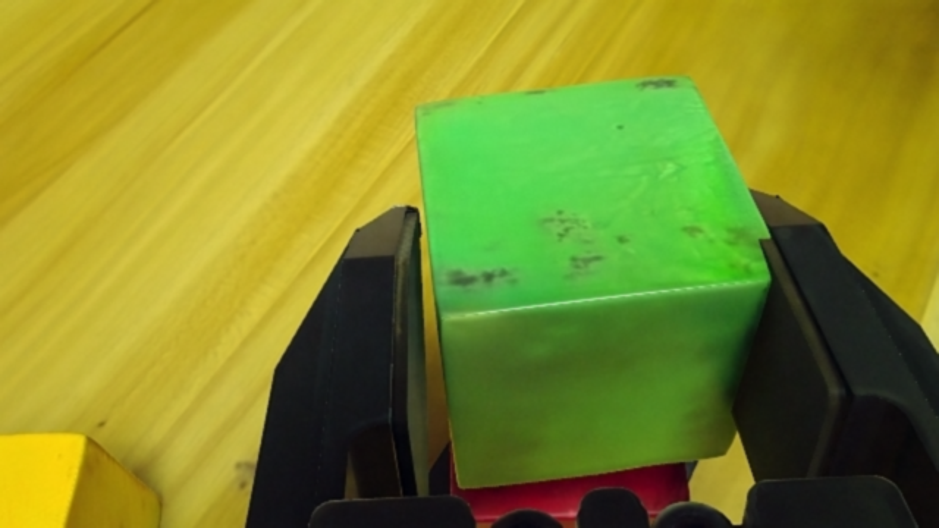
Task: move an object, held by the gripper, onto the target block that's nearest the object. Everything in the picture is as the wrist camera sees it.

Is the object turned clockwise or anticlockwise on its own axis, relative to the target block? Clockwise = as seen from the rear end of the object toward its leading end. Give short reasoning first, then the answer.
Across its leading end, its midline runs from (445, 378) to (690, 349)
Matched to the target block, that would run from (445, 368) to (693, 358)
So it's rolled about 6° anticlockwise
Final answer: Anticlockwise
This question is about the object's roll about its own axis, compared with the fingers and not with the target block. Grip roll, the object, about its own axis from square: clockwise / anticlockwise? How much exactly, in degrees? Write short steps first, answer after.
Across its leading end, its midline runs from (445, 378) to (690, 349)
Square in the fingers, that would run from (445, 367) to (693, 359)
So it's rolled about 6° anticlockwise
Final answer: 6° anticlockwise
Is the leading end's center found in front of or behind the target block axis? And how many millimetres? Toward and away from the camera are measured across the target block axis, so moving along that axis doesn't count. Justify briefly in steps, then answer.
Leading end at (568, 363), target block at (562, 403)
Gap along the axis ≈ 14.5 mm
Pushed straight on, it lands at (564, 402)
Its miss has a component of 2.1 px away from the viewer
Scale that way ≈ 5.31 px/mm
Offset = 2.1 / 5.31 = 0.4 mm
Final answer: 0.4 mm behind
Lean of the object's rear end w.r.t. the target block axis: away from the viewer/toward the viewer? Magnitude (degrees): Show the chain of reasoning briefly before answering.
Leading end at (568, 363)
30 mm back along its center line: (577, 229)
If it were straight, that would be at (581, 256)
The difference has a component of 28.4 px away from the viewer
At about 6.23 px/mm, that's 28.4 / 6.23 = 4.6 mm
Its rear end leans asin(4.6 / 30) = 9° that way, so its leading end points toward the viewer
Final answer: 9° away
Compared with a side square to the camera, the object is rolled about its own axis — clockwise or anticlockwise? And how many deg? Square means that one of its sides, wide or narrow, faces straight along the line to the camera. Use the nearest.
14° anticlockwise
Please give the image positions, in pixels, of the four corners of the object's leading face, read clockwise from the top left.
(435, 284), (657, 259), (730, 459), (458, 493)
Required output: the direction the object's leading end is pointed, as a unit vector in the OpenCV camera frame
[0.05, 0.68, 0.73]
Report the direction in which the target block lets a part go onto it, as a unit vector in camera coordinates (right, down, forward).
[0.04, 0.56, 0.83]
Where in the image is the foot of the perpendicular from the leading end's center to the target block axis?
(566, 365)
